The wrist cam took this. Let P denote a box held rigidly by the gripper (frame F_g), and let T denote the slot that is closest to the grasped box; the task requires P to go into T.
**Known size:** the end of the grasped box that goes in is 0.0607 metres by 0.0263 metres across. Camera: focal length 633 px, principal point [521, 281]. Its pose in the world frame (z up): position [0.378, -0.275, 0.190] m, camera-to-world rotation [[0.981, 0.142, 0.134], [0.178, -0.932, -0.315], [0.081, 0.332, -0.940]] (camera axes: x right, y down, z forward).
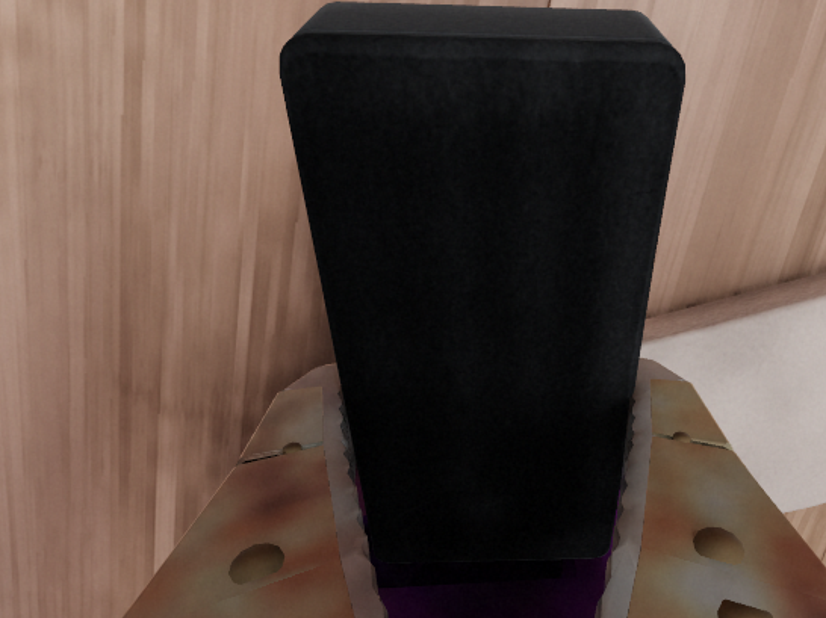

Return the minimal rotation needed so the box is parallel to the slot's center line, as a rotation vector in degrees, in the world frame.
[-15, -3, 0]

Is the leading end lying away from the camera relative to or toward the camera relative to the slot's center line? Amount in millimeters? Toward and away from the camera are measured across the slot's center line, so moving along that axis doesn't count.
2 mm away

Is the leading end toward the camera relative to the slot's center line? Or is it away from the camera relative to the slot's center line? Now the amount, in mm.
2 mm away

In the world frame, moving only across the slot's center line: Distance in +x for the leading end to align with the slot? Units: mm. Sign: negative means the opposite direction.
-10

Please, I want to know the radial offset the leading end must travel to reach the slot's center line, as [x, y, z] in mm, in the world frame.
[-9.8, -1.8, 2.0]

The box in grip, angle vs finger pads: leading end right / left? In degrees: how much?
0°

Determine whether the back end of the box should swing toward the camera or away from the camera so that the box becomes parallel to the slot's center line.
away

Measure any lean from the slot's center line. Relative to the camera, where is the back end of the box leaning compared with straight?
Toward the camera

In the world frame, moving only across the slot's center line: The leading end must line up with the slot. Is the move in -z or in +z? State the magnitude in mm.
2 mm +z

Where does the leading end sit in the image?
[493, 520]

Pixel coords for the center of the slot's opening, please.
[458, 544]

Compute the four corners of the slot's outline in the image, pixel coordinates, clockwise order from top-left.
[352, 515], [563, 505], [577, 577], [332, 591]

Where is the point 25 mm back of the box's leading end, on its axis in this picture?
[493, 460]

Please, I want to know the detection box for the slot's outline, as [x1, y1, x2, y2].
[332, 505, 577, 591]

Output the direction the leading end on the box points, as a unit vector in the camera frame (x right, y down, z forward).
[-0.02, 0.82, 0.57]

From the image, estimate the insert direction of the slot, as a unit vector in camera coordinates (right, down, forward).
[0.00, 0.94, 0.33]

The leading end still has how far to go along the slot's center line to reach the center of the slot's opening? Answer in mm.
6 mm

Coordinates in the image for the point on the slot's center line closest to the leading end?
[457, 527]

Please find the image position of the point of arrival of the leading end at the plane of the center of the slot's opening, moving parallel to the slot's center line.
[494, 537]
